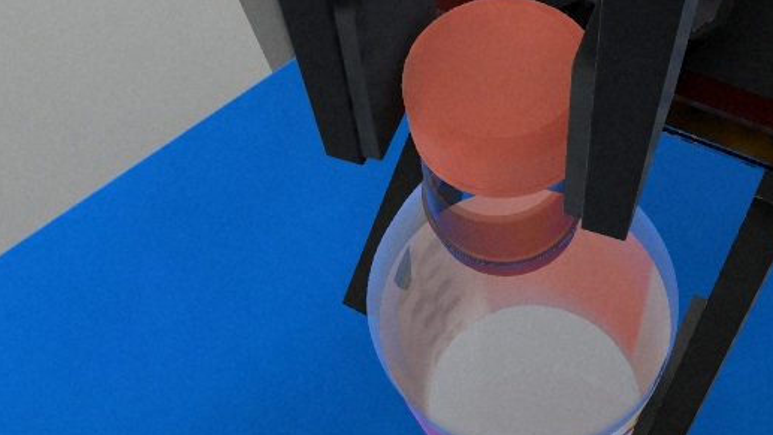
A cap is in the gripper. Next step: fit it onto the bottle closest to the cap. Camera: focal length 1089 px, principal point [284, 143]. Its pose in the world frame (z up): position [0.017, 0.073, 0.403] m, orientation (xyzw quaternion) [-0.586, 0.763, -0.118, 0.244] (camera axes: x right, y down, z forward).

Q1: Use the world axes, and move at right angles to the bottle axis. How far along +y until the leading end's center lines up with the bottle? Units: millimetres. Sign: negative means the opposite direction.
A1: +2.1
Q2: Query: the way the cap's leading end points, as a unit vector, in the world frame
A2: [-0.03, 0.04, -1.00]
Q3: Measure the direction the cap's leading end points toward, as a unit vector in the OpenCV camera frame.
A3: [0.20, 0.50, 0.84]
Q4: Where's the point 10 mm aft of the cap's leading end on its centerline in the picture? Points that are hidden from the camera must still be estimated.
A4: [500, 86]
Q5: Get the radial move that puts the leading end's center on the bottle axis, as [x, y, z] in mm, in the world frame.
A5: [-3.1, 2.1, 0.0]
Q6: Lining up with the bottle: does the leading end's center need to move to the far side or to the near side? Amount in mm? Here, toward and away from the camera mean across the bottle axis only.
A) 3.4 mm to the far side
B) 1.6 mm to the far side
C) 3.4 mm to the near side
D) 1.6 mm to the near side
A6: C
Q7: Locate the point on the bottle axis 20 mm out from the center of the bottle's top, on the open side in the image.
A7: [488, 92]
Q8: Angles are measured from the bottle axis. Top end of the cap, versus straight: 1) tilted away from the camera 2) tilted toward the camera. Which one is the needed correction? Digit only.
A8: 2
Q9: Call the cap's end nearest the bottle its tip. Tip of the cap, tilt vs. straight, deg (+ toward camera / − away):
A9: 2°
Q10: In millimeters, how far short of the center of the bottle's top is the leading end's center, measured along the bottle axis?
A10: 4.9 mm
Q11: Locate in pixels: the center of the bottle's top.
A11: [497, 153]
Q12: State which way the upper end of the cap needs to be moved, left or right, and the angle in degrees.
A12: Left, 2 degrees
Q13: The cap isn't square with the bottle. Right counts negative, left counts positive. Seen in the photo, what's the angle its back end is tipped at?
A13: -2°
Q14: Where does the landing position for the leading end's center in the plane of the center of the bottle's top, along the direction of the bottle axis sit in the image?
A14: [504, 134]
